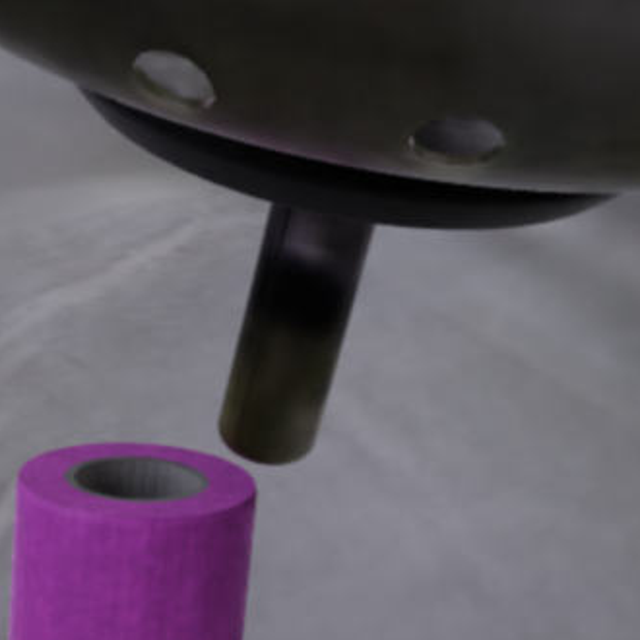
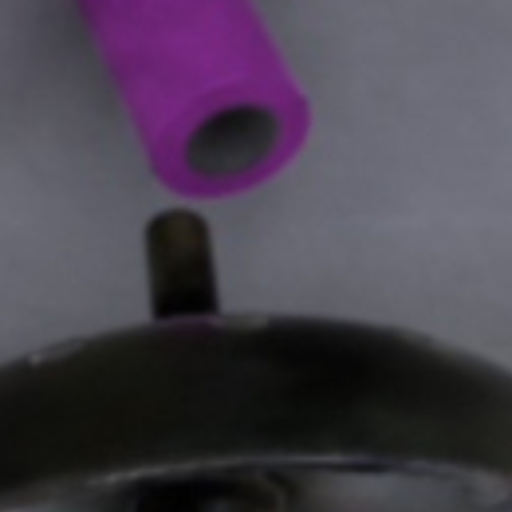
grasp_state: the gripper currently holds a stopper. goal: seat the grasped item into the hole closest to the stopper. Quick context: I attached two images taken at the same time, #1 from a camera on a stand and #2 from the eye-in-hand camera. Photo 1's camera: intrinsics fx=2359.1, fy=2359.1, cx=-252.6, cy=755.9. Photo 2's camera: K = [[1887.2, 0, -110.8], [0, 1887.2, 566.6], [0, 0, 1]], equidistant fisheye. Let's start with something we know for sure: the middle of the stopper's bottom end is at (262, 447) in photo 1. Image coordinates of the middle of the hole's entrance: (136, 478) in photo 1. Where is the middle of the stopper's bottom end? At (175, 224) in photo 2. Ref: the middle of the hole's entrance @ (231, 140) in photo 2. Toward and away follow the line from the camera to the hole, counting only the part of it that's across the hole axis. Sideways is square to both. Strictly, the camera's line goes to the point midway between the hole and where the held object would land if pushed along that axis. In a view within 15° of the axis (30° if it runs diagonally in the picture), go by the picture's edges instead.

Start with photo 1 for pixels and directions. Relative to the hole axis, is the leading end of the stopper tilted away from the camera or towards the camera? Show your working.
If it were straight, the stopper would be seen about 73° from end-on
It's seen about 61° from end-on
Its rear end leans 73 - 61 = 12° towards the camera, so its leading end points away from the camera
So: away
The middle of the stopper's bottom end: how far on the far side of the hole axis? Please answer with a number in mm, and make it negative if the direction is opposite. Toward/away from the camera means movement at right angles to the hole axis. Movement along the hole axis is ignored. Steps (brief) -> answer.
Photo 1: leading end at (262, 447), hole at (136, 478)
Photo 2: leading end at (175, 224), hole at (231, 140)
Let g be the gap along the axis, d the offset away from photo 1's camera, and s the offset to the right in photo 1
s ≈ 8.5 mm
In photo 1 it looks 2.6 mm out along the axis: 0.95 g + 0.31 d - 0.01 s = 2.6
In photo 2 it looks -8.8 mm across the axis (right is positive): 0.69 d - 0.72 s = -8.8
Solving: g = 4.1 mm, d = -3.9 mm
So: -3.9
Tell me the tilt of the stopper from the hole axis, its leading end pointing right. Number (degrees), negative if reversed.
-7
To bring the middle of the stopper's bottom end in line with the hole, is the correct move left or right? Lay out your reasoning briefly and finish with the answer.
Leading end at (262, 447), hole at (136, 478)
Gap along the axis ≈ 4.1 mm
Pushed straight in, it lands at (257, 503)
Its miss has a component of 122.7 px right
Scale that way ≈ 14.38 px/mm
Offset = 122.7 / 14.38 = 8.5 mm
So: left
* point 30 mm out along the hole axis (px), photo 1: (168, 46)
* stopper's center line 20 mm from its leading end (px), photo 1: (332, 177)
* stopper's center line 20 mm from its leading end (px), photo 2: (194, 390)
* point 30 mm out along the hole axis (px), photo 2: (345, 373)
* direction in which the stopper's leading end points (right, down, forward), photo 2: [-0.01, -0.88, 0.47]
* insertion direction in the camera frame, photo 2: [-0.24, -0.83, 0.50]
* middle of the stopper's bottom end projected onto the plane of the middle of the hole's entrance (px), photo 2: (162, 195)
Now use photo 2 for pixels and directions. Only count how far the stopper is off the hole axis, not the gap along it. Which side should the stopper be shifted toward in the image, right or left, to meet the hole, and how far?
Right, 8.8 mm
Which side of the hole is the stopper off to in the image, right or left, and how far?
Left, 8.8 mm
